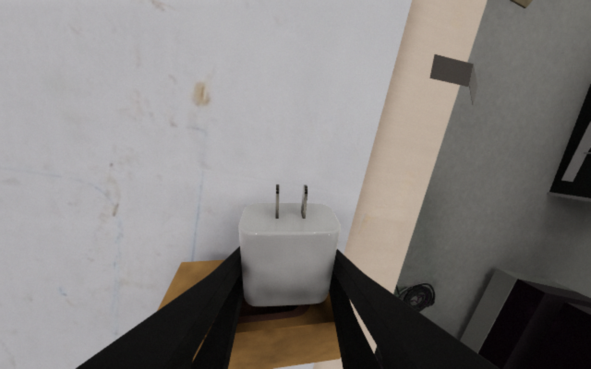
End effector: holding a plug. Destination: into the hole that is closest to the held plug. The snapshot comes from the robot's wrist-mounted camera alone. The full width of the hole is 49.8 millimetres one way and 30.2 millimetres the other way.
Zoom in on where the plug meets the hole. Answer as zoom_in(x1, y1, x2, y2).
zoom_in(180, 100, 400, 320)
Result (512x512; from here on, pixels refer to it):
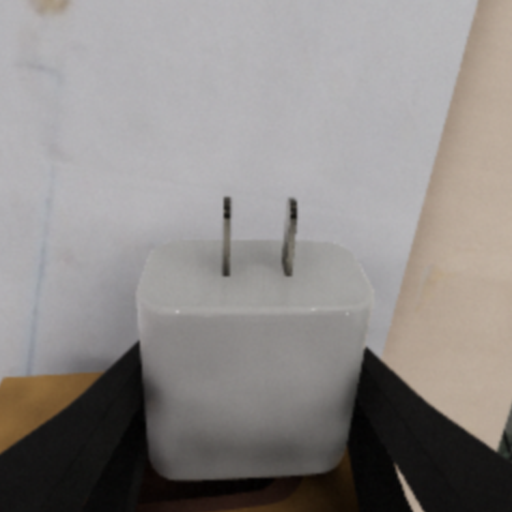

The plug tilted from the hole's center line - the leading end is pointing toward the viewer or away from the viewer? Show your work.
If it were straight, the plug would be seen about 32° from end-on
It's seen about 38° from end-on
Its tail end leans 38 - 32 = 6° away from the viewer, so its leading end points toward the viewer
So: Toward

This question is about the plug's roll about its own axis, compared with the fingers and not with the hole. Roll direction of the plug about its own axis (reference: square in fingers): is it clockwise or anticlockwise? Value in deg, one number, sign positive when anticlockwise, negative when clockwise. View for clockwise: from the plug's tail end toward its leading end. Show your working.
Across its leading end, its midline runs from x=155, y=432 to x=336, y=425
Square in the fingers, that would run from x=155, y=428 to x=337, y=429
So it's rolled about 3° anticlockwise
So: +3

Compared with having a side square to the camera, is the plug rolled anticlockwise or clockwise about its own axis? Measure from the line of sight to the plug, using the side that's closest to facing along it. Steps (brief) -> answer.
Across its leading end, its midline runs from x=155, y=432 to x=336, y=425
Square to the camera, that would run from x=156, y=424 to x=337, y=432
So it's rolled about 5° anticlockwise
So: Anticlockwise

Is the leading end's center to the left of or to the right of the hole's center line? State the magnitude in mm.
16.1 mm right

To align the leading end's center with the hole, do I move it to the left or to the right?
Left

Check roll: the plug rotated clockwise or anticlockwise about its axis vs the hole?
Clockwise

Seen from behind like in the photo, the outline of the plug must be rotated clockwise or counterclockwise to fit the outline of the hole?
counterclockwise
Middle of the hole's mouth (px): x=185, y=436
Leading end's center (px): x=247, y=428
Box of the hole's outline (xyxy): [67, 380, 288, 511]
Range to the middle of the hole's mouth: 12.8 cm
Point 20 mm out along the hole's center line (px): x=182, y=385
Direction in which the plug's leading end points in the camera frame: [-0.06, 0.92, 0.38]
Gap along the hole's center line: 4.2 mm
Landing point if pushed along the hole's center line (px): x=247, y=438
